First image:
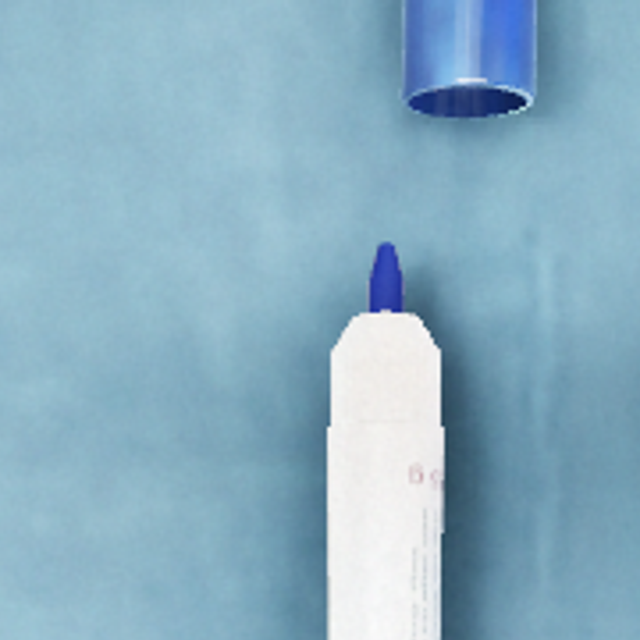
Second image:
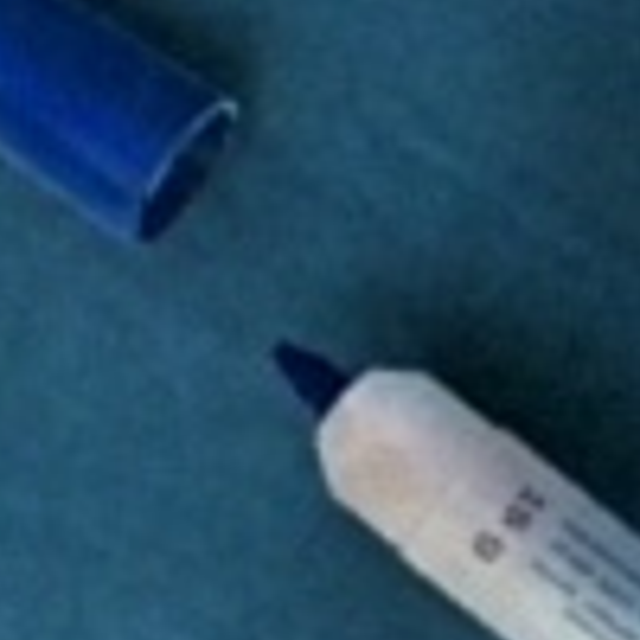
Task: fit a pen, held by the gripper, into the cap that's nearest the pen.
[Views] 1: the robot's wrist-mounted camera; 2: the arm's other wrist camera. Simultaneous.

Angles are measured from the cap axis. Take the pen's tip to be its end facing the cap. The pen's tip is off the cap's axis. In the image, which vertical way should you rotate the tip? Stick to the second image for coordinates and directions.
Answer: Down
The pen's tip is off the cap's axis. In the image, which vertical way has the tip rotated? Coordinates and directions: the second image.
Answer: Up
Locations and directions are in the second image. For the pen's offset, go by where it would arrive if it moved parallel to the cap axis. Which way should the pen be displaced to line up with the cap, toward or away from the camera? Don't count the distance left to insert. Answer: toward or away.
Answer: toward
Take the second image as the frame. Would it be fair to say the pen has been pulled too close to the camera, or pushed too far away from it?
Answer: pushed
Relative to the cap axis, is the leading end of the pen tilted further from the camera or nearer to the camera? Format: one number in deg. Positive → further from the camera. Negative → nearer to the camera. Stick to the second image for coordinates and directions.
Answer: 5
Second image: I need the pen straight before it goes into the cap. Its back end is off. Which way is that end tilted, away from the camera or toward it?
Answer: Toward the camera.
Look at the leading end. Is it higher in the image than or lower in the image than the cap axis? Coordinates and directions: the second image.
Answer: Lower
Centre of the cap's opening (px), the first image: [467, 103]
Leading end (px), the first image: [386, 245]
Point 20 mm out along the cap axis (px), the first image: [463, 298]
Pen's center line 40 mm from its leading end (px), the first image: [385, 594]
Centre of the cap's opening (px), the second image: [185, 175]
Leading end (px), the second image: [277, 349]
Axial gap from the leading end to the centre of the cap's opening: 14.5 mm
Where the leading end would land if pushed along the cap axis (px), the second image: [145, 259]
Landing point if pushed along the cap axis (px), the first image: [386, 98]
